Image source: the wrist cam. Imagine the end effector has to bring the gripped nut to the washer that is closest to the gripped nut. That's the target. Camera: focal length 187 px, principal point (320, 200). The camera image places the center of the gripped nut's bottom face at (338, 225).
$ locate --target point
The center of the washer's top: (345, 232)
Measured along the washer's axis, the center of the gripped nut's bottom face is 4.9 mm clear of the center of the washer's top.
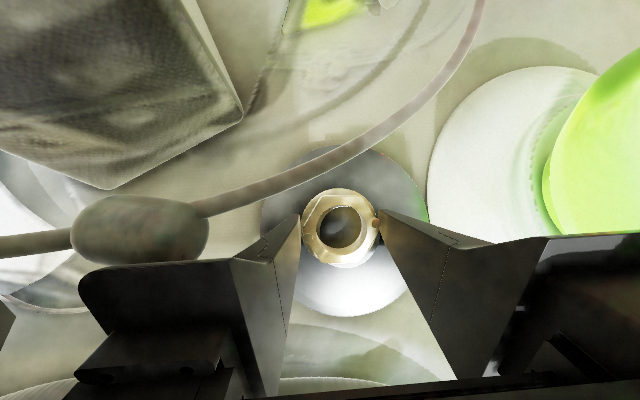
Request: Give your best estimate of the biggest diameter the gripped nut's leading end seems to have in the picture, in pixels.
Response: 75
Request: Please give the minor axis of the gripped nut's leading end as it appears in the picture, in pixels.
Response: 73
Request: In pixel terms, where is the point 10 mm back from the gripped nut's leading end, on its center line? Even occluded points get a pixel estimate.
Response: (341, 229)
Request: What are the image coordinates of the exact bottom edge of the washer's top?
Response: (345, 268)
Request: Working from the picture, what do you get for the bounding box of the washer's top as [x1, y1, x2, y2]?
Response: [309, 197, 380, 268]
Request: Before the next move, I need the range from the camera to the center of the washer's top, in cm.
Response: 12.2 cm
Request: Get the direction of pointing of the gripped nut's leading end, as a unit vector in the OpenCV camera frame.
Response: [-0.05, -0.09, 0.99]
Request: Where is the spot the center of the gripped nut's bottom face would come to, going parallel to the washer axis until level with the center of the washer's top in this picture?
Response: (337, 225)
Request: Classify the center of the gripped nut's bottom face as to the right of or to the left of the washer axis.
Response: left
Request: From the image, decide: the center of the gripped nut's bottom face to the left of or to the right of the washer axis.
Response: left
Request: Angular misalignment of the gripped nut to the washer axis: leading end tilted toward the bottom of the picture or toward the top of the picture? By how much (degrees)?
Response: 10.2 degrees up
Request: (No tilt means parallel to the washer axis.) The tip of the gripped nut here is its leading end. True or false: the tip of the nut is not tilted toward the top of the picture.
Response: False
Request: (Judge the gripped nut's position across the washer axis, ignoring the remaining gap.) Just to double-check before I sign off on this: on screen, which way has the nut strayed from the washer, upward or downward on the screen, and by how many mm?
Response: Upward, 4.3 mm
